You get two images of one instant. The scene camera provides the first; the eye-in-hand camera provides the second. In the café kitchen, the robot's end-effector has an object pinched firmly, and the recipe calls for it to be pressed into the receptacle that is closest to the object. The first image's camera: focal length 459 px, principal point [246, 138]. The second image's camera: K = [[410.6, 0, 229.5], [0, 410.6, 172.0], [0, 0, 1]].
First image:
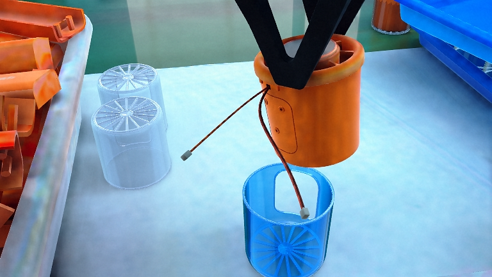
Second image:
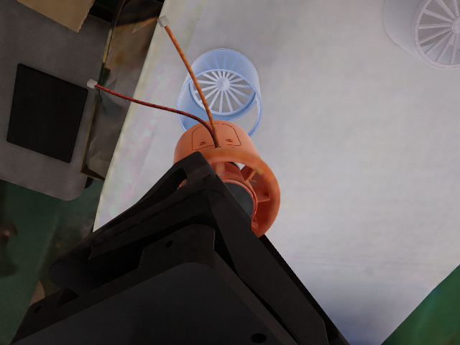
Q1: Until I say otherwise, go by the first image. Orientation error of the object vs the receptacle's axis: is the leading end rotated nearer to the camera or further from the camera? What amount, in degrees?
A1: Nearer, 4°
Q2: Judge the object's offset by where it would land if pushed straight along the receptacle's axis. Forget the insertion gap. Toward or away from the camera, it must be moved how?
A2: Toward the camera
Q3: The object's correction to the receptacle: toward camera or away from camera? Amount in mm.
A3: Toward camera, 9.9 mm.
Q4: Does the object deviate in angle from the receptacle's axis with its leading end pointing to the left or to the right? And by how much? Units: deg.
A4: Right, 8°
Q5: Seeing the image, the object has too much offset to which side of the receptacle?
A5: The right
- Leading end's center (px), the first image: [316, 143]
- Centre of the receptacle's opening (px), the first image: [288, 191]
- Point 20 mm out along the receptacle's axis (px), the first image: [289, 166]
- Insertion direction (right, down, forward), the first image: [0.02, 0.81, 0.59]
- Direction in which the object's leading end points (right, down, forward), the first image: [0.16, 0.84, 0.52]
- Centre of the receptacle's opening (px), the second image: [219, 111]
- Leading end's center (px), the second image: [214, 157]
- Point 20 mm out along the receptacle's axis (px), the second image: [217, 124]
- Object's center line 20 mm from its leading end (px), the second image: [217, 172]
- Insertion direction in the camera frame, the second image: [0.03, -0.52, 0.85]
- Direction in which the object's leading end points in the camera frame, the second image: [-0.11, -0.45, 0.89]
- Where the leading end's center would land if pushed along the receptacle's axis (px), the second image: [217, 135]
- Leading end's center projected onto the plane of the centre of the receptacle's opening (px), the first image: [312, 182]
